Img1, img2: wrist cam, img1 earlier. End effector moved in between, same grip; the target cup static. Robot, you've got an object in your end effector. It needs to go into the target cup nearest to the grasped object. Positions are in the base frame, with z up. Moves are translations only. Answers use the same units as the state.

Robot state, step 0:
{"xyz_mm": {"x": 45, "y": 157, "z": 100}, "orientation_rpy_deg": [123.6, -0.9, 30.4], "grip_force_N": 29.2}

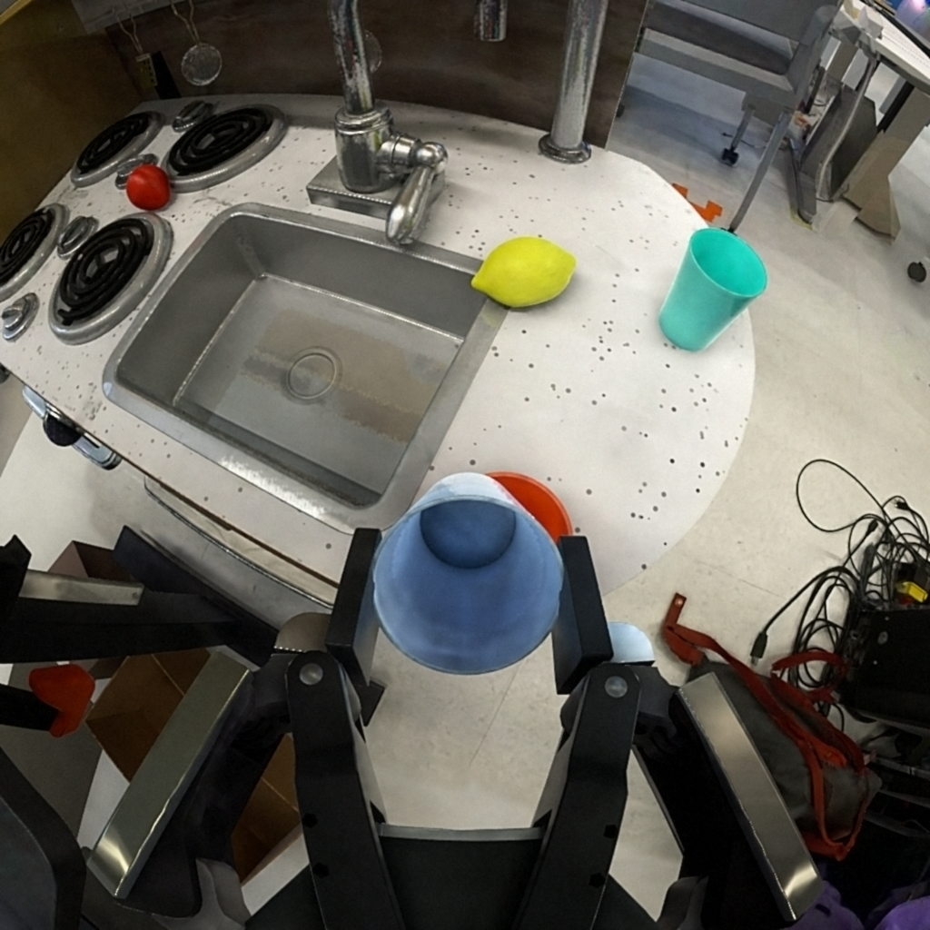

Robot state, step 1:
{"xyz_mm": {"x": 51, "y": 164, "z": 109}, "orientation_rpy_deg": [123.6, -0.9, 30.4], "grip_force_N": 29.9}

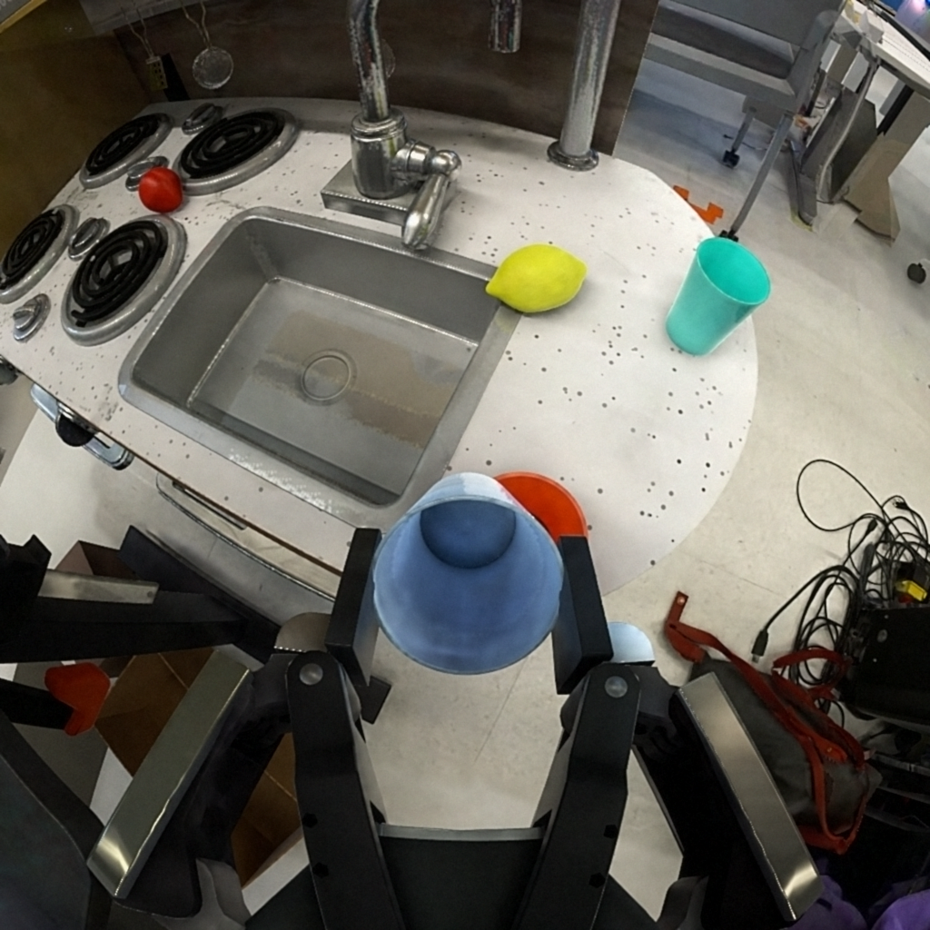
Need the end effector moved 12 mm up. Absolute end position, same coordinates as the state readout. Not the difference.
{"x": 51, "y": 164, "z": 121}
